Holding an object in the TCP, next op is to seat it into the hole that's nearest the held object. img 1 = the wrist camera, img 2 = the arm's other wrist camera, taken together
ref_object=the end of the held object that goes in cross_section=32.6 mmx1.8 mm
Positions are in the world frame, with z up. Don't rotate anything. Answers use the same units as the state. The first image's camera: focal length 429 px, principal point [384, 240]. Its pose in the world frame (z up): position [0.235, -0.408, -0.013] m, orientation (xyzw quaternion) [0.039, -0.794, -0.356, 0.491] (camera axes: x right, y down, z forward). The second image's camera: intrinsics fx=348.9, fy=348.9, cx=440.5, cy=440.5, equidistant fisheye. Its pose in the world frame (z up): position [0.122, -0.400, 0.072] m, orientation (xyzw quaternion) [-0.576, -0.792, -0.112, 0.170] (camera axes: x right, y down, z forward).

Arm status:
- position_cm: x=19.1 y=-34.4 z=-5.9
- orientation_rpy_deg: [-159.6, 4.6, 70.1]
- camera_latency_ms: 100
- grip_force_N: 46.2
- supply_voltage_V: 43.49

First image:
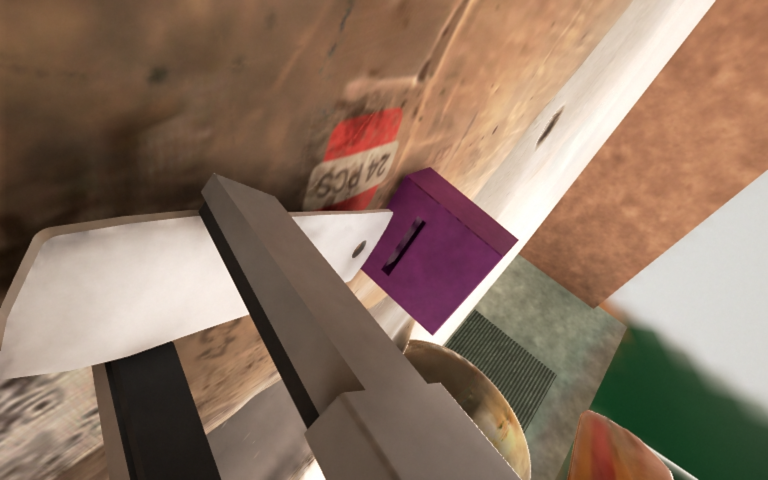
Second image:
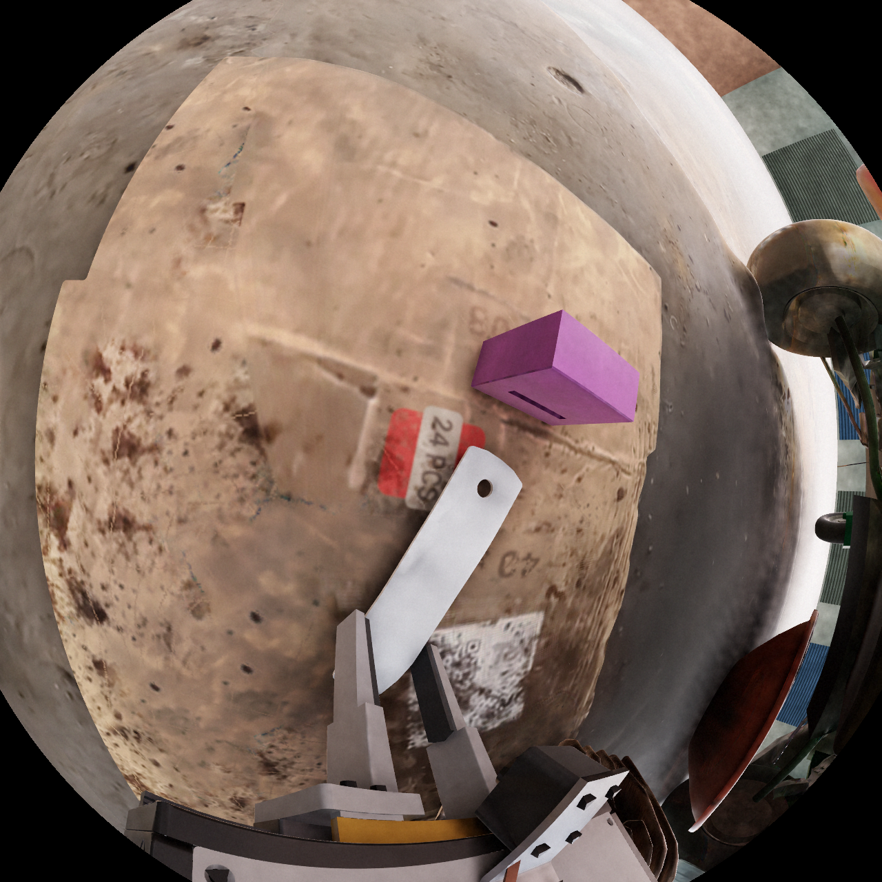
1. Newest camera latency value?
100 ms
